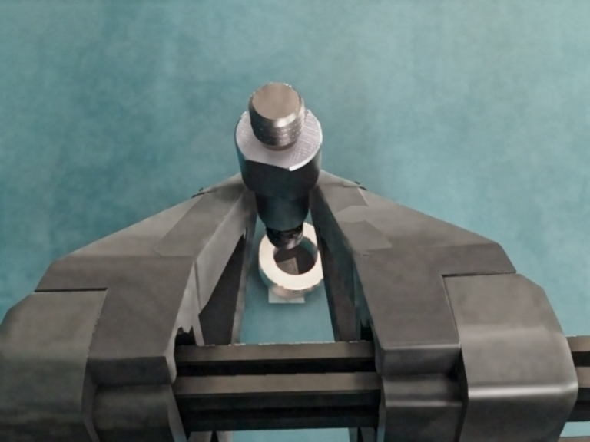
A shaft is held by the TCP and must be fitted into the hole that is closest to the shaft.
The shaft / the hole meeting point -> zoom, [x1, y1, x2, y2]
[220, 140, 390, 310]
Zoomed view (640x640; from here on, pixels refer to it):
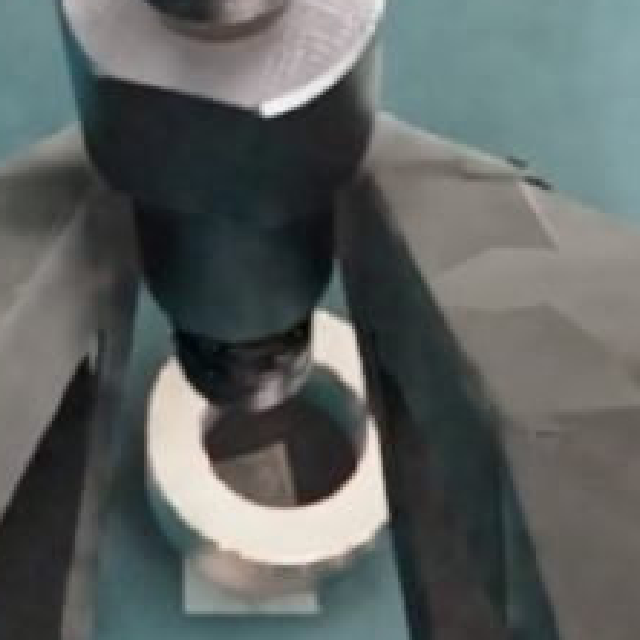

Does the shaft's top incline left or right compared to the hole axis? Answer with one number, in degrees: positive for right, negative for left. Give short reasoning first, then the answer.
Bottom at (246, 356)
50 mm back along its center line: (223, 25)
If it were straight, that would be at (281, 28)
The difference has a component of 57.3 px left
At about 15.97 px/mm, that's 57.3 / 15.97 = 3.6 mm
Its top leans asin(3.6 / 50) = 4° that way, so its bottom points right
Answer: -4

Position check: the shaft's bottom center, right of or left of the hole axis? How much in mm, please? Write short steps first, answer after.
Bottom at (246, 356), hole at (284, 430)
Gap along the axis ≈ 16.1 mm
Pushed straight in, it lands at (238, 429)
Its miss has a component of 45.4 px left
Scale that way ≈ 10.98 px/mm
Offset = 45.4 / 10.98 = 4.1 mm
Answer: left, 4.1 mm

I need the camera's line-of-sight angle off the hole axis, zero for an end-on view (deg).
23°

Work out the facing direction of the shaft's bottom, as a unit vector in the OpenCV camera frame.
[0.01, 0.44, 0.90]

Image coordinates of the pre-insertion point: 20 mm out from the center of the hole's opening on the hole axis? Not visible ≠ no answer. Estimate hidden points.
(298, 338)
